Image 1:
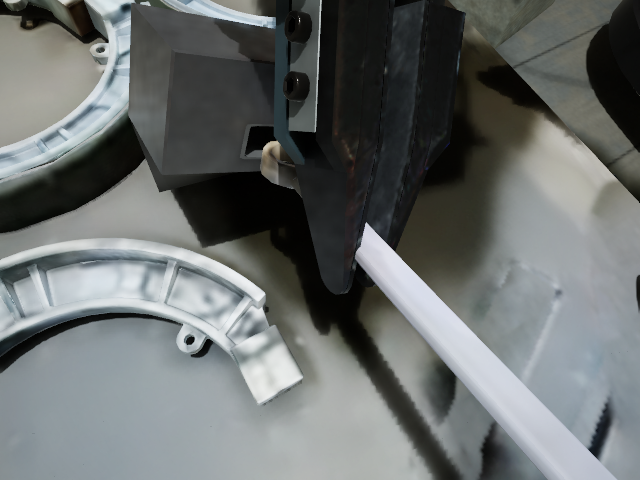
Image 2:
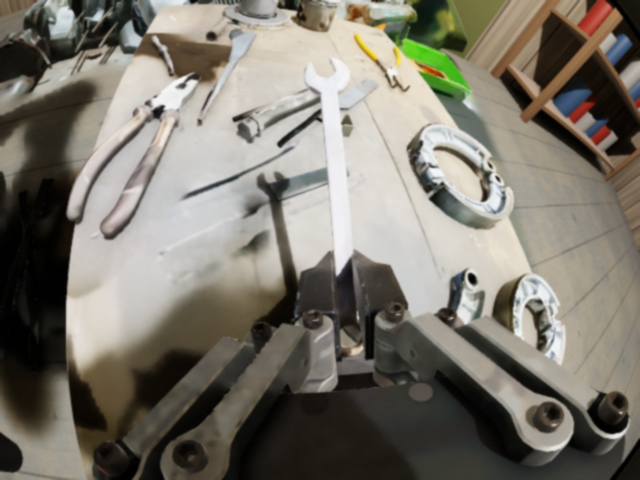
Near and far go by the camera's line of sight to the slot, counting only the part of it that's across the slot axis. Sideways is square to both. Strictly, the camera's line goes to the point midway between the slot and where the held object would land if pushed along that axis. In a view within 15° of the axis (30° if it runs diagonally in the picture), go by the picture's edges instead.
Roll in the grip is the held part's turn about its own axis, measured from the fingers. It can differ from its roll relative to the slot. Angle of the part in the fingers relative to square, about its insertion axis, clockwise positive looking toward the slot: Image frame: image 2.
-3.7°

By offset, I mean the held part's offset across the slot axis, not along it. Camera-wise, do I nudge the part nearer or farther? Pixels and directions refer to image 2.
nearer

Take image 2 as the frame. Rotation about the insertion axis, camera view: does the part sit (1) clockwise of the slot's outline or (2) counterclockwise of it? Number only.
2

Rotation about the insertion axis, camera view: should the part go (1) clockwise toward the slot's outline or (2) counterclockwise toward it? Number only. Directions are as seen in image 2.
1

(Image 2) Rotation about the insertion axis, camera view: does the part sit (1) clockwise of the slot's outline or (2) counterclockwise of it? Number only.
2
